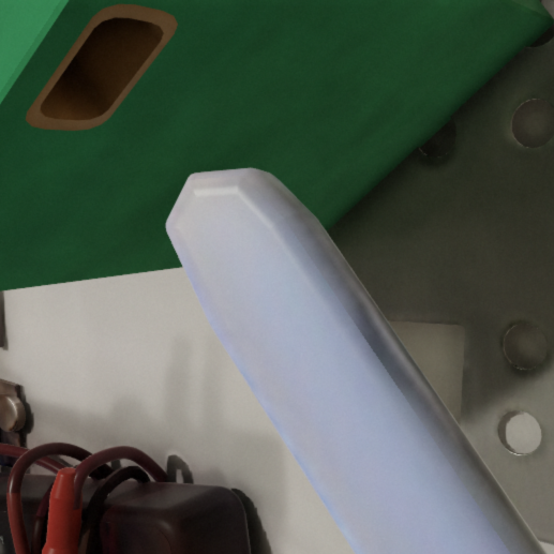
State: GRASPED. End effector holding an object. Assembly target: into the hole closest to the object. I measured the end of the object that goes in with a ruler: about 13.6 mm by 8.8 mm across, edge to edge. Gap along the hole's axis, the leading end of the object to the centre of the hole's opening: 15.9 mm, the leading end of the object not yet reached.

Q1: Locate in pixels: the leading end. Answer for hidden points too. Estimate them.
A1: x=198, y=180
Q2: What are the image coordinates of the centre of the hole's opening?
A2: x=101, y=72
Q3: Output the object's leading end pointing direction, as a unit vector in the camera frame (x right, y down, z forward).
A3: [-0.54, -0.82, 0.20]
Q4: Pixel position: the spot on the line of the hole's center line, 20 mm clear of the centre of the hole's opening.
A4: x=200, y=227
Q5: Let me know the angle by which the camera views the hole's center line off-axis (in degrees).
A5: 58°
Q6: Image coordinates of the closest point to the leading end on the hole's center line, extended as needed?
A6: x=179, y=194
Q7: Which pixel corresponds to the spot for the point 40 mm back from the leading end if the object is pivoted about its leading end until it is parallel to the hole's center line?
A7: x=426, y=533
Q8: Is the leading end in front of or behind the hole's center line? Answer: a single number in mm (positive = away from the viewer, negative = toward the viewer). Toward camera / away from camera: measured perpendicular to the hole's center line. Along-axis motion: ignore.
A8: 0
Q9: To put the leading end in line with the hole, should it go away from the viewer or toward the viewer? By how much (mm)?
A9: 0 mm
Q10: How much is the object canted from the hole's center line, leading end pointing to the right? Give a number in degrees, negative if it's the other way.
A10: -1
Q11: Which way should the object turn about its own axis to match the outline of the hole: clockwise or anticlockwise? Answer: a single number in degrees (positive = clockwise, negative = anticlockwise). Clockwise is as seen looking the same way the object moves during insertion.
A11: -12
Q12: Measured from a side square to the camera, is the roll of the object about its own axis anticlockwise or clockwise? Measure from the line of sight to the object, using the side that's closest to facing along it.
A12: anticlockwise
